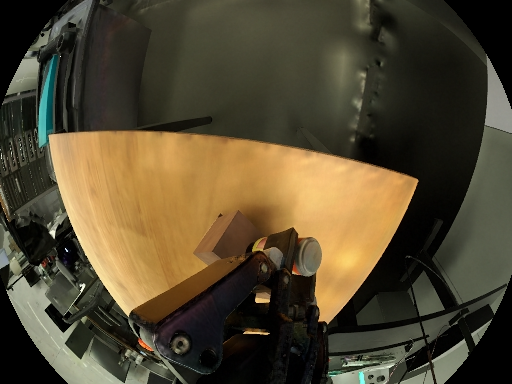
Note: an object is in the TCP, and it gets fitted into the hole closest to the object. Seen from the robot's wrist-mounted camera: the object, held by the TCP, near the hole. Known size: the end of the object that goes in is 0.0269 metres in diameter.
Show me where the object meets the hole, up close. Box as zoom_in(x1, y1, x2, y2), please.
zoom_in(230, 210, 340, 320)
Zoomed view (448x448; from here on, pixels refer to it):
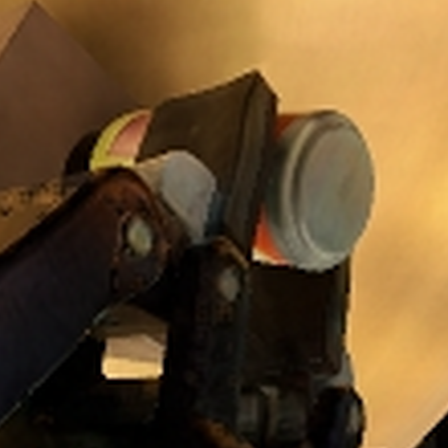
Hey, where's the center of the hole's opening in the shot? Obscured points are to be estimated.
(114, 193)
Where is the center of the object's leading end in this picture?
(137, 174)
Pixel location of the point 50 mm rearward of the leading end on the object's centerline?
(336, 191)
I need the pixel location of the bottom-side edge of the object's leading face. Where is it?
(136, 236)
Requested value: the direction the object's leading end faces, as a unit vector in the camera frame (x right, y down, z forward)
[-0.62, 0.17, 0.76]
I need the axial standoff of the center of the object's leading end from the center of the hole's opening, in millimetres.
3 mm
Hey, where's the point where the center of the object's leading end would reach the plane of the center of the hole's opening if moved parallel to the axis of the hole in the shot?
(128, 175)
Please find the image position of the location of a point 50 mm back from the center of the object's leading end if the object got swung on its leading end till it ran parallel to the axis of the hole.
(344, 147)
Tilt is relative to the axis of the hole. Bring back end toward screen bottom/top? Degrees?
Toward screen top, 8°
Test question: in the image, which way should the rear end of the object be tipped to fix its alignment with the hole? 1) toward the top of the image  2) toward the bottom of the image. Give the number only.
1
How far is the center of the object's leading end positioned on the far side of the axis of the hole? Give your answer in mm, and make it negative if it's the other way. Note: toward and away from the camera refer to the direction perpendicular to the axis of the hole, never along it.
4
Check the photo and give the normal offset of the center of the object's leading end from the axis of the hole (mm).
6 mm
